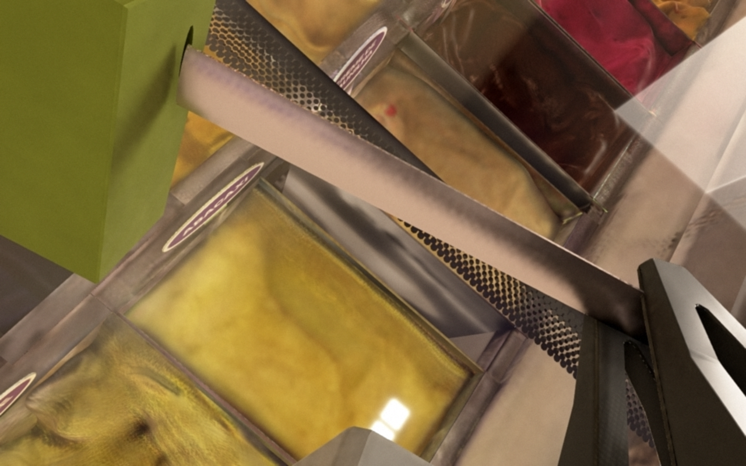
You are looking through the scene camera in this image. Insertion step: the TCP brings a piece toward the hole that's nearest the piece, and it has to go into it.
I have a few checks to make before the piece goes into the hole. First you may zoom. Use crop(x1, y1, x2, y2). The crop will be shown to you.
crop(80, 0, 410, 330)
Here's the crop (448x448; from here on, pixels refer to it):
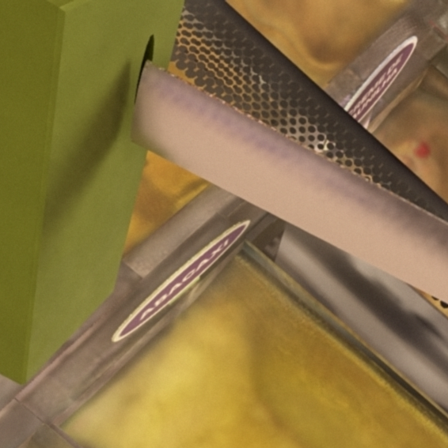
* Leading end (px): (138, 102)
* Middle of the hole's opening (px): (143, 79)
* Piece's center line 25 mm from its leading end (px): (279, 176)
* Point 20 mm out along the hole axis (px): (250, 144)
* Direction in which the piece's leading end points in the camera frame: [-0.88, -0.44, -0.20]
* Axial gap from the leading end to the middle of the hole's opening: 2.3 mm
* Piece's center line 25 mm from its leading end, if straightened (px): (274, 184)
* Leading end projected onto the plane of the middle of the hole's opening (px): (126, 95)

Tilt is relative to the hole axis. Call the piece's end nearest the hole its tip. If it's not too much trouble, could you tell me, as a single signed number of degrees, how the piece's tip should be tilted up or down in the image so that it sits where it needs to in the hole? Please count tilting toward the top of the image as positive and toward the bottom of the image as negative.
+3.4°

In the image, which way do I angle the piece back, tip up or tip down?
Tip up

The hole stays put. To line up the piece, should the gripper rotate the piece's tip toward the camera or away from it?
Rotate the tip 3.8° away from the camera.

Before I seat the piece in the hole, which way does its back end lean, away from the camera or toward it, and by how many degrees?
Away from the camera, by 3.8 degrees.

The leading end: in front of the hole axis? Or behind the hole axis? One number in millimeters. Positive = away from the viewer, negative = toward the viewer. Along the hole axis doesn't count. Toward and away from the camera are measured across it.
-3.4

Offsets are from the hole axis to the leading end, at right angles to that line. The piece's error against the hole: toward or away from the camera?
Toward
